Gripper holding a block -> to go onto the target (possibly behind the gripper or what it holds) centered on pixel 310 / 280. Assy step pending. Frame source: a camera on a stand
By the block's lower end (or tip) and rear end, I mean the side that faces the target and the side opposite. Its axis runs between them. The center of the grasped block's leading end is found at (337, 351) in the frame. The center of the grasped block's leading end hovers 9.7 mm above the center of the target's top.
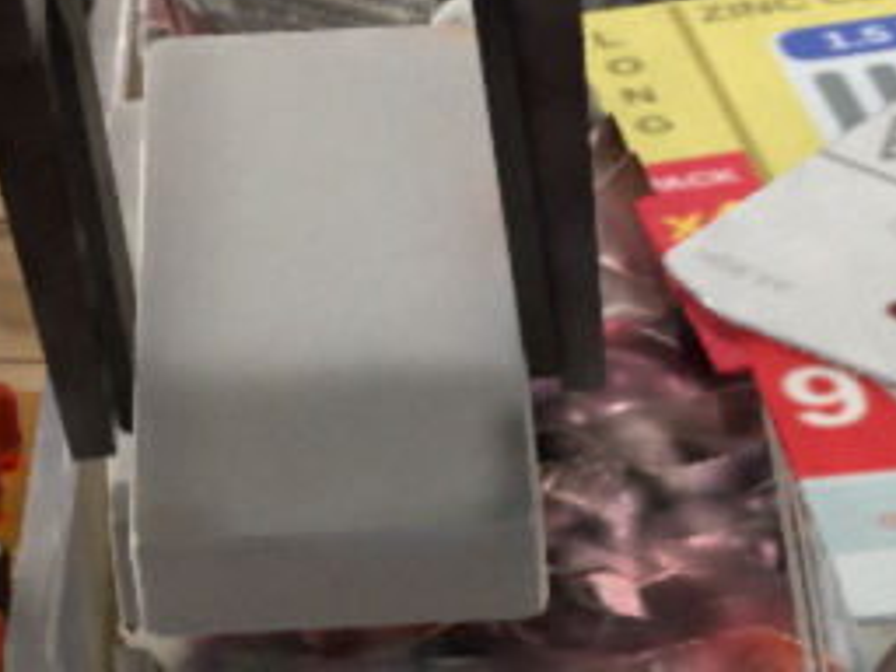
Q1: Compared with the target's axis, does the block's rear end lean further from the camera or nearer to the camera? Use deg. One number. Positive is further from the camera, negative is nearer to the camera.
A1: -4
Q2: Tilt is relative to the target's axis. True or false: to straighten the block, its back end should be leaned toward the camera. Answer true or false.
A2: false
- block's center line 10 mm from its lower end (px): (332, 262)
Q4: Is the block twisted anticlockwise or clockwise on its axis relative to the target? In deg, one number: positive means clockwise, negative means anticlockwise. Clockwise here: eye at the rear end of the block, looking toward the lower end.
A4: 1
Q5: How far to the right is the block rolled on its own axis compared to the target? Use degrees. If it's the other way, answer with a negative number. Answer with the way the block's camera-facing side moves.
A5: -1
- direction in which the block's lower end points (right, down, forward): [0.04, 0.86, 0.51]
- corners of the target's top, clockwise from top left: (102, 91), (495, 73), (550, 501), (97, 523)
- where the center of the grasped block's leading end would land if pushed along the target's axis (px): (340, 440)
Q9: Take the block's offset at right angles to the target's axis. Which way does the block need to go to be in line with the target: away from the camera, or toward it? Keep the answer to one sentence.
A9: It needs to go away from the camera.
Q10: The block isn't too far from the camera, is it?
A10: No, it isn't.
